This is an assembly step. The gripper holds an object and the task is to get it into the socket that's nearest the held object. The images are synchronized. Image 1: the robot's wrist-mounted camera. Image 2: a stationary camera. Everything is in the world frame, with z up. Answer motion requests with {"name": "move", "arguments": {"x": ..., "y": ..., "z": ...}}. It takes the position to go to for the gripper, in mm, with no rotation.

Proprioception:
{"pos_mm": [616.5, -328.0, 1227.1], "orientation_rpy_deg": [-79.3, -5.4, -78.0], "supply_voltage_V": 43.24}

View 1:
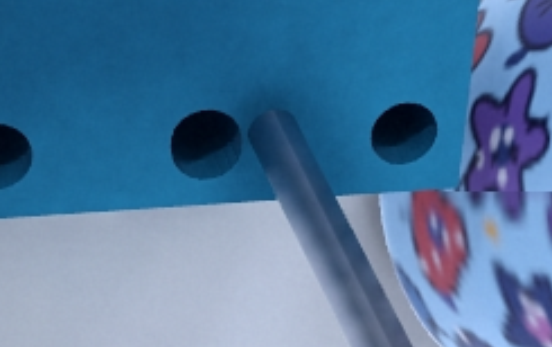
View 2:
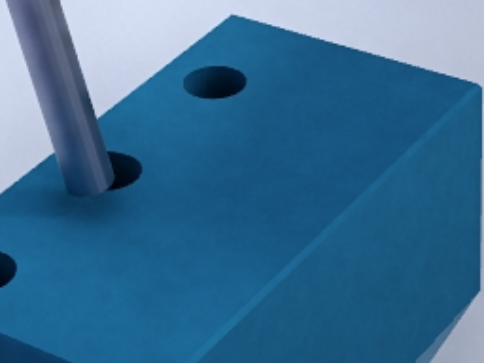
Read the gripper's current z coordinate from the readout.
1227.1 mm
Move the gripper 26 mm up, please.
{"name": "move", "arguments": {"x": 616.5, "y": -328.0, "z": 1253.1}}
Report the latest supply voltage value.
43.24 V
